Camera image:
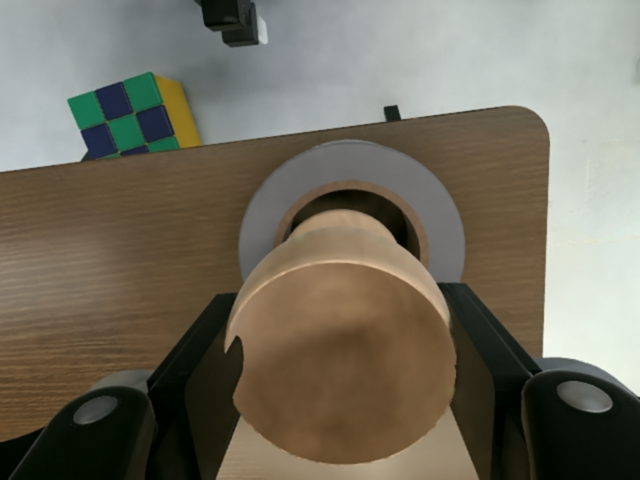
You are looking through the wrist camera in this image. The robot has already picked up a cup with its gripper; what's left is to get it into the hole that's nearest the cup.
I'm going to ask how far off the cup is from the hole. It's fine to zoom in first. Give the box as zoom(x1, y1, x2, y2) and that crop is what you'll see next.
zoom(150, 150, 430, 430)
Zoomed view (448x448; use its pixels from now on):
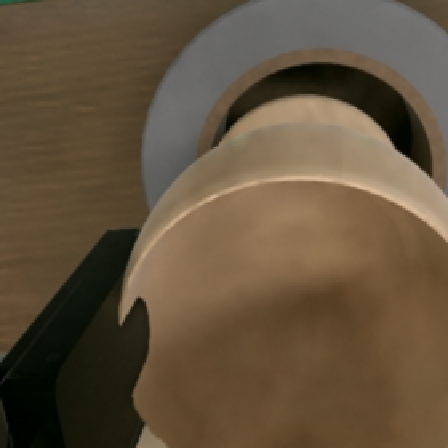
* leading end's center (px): [305, 189]
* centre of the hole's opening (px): [319, 173]
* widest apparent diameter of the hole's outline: 223 px
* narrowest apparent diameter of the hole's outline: 211 px
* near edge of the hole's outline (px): [316, 62]
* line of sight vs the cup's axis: 20°
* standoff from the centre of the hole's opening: 1 mm
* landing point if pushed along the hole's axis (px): [305, 188]
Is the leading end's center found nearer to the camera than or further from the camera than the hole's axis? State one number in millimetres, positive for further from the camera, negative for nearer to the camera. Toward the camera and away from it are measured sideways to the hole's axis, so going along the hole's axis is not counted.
+3
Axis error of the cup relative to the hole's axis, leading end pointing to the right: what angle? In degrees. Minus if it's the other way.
0
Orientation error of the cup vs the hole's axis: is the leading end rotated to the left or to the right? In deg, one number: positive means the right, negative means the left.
0
